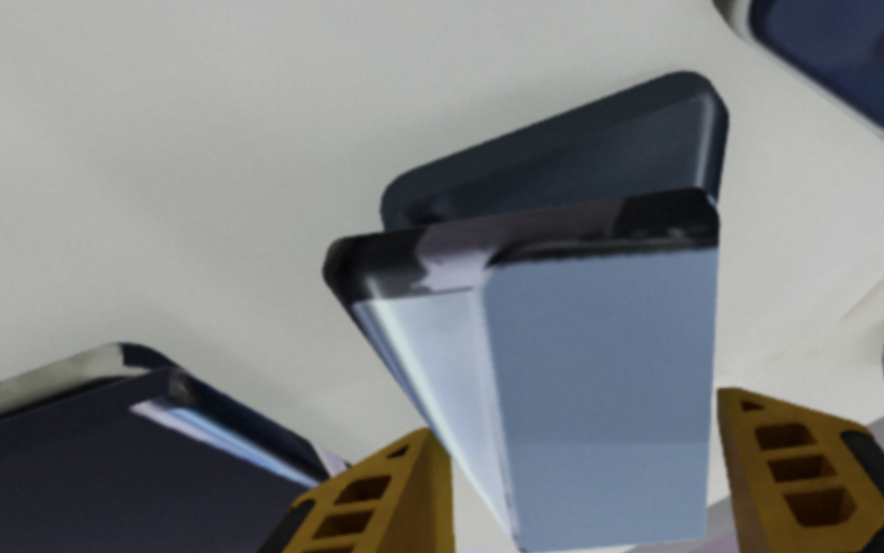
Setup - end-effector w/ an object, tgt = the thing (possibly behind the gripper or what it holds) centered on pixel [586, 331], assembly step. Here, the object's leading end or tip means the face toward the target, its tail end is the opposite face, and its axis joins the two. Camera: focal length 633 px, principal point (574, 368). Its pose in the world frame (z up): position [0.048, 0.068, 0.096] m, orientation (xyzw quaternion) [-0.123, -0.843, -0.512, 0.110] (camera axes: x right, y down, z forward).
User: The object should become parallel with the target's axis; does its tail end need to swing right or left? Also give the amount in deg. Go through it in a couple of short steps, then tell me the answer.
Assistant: Leading end at (569, 418)
10 mm back along its center line: (571, 451)
If it were straight, that would be at (582, 453)
The difference has a component of 9.2 px left
At about 4.02 px/mm, that's 9.2 / 4.02 = 2.3 mm
Its tail end leans asin(2.3 / 10) = 13° that way, so its leading end points right
So: Right, 13°
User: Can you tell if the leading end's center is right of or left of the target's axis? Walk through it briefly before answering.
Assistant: Leading end at (569, 418), target at (586, 331)
Gap along the axis ≈ 22.8 mm
Pushed straight on, it lands at (544, 345)
Its miss has a component of 44.9 px left
Scale that way ≈ 3.65 px/mm
Offset = 44.9 / 3.65 = 12.3 mm
So: Left
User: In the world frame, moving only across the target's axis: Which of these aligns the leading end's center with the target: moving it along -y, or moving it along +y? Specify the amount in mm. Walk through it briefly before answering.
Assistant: Move right ≈ 12.3 mm, along [-1.00, -0.07, 0.00]
Move farther from the camera ≈ 1.1 mm, along [-0.07, 1.00, 0.00]
y: 12.3 × -0.07 + 1.1 × 1.0 = 0.2 mm
So: +y, 0.2 mm
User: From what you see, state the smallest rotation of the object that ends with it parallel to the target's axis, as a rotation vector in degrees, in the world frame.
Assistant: [-12, -14, 0]
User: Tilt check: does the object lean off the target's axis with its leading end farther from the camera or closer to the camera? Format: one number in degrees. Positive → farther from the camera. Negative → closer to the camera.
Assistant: 13
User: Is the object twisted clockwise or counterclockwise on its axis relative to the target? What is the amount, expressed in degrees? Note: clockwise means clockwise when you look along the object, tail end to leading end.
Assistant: 0°
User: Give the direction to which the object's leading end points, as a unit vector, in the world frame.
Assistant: [-0.24, 0.20, -0.95]
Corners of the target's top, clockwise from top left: (363, 210), (738, 87), (693, 388), (510, 453)
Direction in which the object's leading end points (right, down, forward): [-0.05, -0.78, 0.62]
